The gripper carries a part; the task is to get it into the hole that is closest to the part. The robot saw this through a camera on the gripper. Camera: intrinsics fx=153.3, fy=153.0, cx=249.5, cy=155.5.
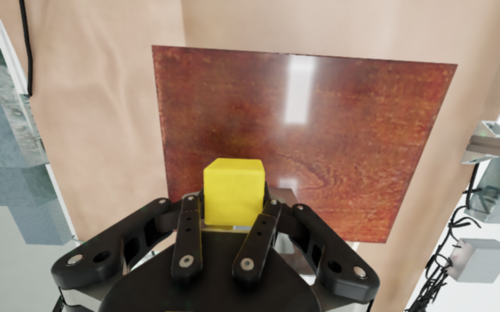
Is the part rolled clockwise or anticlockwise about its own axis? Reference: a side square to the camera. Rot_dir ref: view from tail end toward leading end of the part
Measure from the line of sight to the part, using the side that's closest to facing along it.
clockwise
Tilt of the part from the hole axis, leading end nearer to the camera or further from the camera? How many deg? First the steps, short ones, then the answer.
If it were straight, the part would be seen about 53° from end-on
It's seen about 61° from end-on
Its tail end leans 61 - 53 = 8° further from the camera, so its leading end points nearer to the camera
Answer: nearer, 8°
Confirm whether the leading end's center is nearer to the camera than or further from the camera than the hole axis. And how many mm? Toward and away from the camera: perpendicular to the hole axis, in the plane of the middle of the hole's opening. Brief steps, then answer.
Leading end at (235, 211), hole at (260, 227)
Gap along the axis ≈ 5.9 mm
Pushed straight in, it lands at (235, 216)
Its miss has a component of 10.3 px further from the camera
Scale that way ≈ 0.72 px/mm
Offset = 10.3 / 0.72 = 14.3 mm
Answer: further, 14.3 mm
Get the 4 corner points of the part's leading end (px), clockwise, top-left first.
(216, 199), (259, 201), (262, 227), (204, 225)
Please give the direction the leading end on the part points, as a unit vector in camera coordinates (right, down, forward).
[-0.04, 0.99, 0.16]
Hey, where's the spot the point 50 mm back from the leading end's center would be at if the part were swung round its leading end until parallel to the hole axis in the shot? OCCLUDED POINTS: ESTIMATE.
(236, 165)
